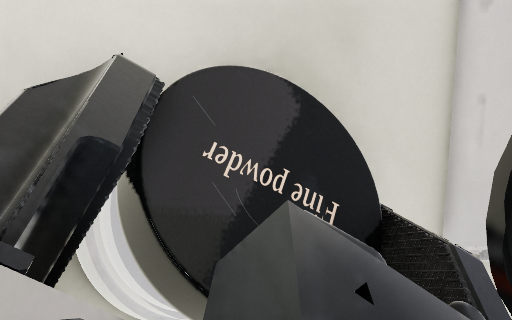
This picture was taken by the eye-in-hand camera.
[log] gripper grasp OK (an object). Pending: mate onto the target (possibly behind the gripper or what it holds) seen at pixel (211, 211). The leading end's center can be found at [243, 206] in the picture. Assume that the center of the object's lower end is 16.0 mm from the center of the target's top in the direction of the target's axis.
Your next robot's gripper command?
Tilt the object's rear end 16 degrees toward the bottom of the picture and 7 degrees to the near side, pivoting on its leading end. Then push it straight on.
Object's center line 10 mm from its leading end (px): [269, 186]
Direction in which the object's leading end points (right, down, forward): [-0.50, 0.43, 0.75]
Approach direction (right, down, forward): [-0.47, 0.16, 0.87]
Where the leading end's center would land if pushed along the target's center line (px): [210, 213]
